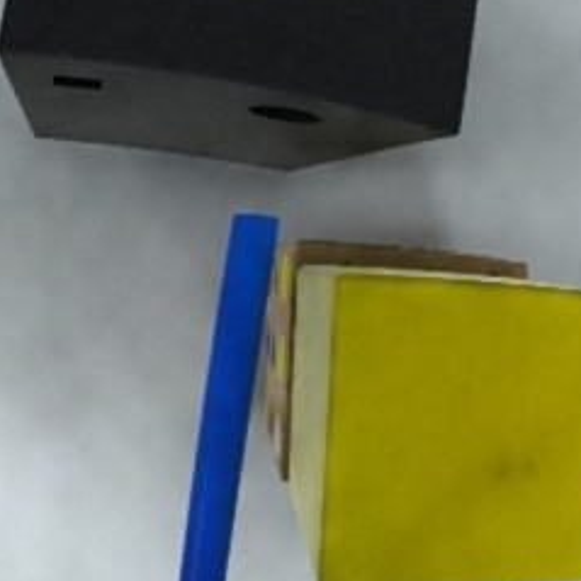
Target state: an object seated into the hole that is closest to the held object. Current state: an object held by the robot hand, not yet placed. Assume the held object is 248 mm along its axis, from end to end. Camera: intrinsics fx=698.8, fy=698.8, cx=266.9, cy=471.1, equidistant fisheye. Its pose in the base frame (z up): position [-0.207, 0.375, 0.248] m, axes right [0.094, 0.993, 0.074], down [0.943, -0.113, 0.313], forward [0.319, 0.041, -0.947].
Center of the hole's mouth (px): (285,114)
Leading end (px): (256,217)
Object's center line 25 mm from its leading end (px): (235,365)
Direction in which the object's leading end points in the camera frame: [0.14, -0.98, -0.16]
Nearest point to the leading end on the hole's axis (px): (269,219)
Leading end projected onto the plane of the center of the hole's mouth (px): (273,110)
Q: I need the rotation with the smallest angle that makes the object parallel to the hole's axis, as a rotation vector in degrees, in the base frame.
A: [2, 8, 0]
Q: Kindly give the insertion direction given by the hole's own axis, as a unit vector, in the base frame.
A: [-0.97, 0.24, 0.00]
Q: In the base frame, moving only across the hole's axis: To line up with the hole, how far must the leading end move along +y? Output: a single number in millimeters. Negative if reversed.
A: 2.3
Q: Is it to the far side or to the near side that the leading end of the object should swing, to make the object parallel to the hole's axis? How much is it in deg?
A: 8° to the near side
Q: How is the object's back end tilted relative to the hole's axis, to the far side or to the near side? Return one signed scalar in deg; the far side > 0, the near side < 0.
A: -8
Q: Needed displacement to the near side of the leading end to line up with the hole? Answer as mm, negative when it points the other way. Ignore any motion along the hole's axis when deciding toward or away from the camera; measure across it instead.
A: -2.1
